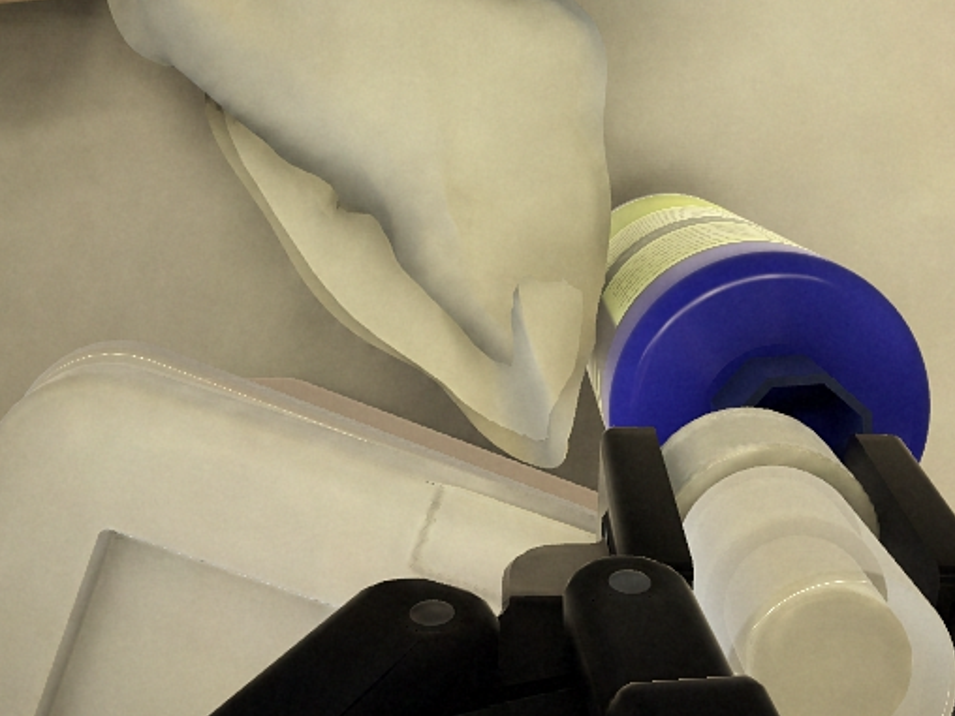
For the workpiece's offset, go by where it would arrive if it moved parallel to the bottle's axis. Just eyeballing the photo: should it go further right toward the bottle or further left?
It should go further right.
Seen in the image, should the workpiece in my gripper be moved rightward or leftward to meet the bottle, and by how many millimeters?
Rightward, 11 mm
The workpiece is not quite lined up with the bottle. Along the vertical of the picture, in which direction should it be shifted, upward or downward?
Upward
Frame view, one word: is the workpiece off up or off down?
down
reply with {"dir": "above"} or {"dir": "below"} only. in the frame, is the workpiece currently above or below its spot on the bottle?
{"dir": "below"}
